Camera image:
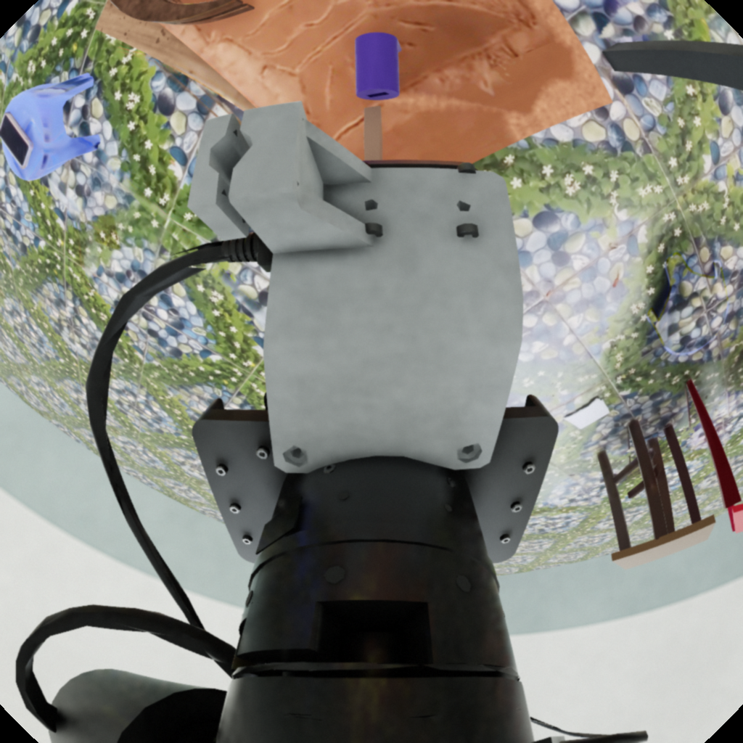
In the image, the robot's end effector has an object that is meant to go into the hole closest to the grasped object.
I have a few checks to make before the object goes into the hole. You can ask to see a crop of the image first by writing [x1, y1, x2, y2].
[310, 60, 410, 160]
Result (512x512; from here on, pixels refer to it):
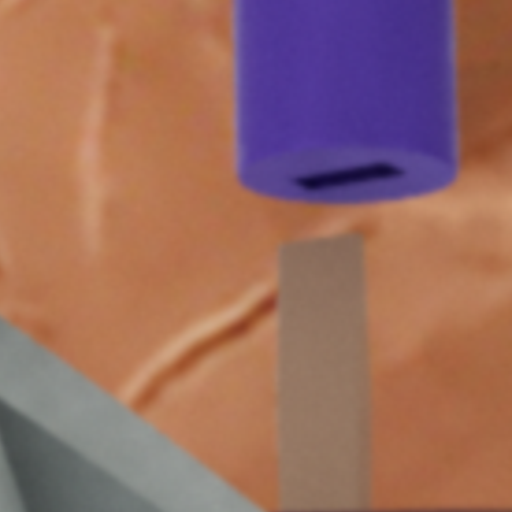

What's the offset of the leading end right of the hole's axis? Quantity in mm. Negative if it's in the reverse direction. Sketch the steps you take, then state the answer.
Leading end at [320, 238], hole at [347, 176]
Gap along the axis ≈ 4.7 mm
Pushed straight in, it lands at [319, 189]
Its miss has a component of 28.5 px left
Scale that way ≈ 12.18 px/mm
Offset = 28.5 / 12.18 = 2.3 mm
Answer: -2.3

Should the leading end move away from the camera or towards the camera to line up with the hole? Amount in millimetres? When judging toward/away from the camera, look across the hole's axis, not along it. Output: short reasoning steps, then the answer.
Leading end at [320, 238], hole at [347, 176]
Gap along the axis ≈ 4.7 mm
Pushed straight in, it lands at [319, 189]
Its miss has a component of 12.1 px away from the camera
Scale that way ≈ 3.16 px/mm
Offset = 12.1 / 3.16 = 3.8 mm
Answer: Towards, 3.8 mm

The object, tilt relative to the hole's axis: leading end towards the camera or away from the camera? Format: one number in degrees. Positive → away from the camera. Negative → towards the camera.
1

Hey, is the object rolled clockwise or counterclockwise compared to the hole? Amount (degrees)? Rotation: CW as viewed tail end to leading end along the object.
Clockwise, 4°

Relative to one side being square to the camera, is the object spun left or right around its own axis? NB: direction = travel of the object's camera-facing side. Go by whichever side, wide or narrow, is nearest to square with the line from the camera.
Left
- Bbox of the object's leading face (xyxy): [276, 231, 365, 246]
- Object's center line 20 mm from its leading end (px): [324, 454]
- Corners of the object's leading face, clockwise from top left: [276, 244], [360, 231], [365, 233], [281, 246]
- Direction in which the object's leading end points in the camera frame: [-0.02, -0.88, -0.48]
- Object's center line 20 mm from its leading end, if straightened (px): [325, 454]
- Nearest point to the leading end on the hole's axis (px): [348, 227]
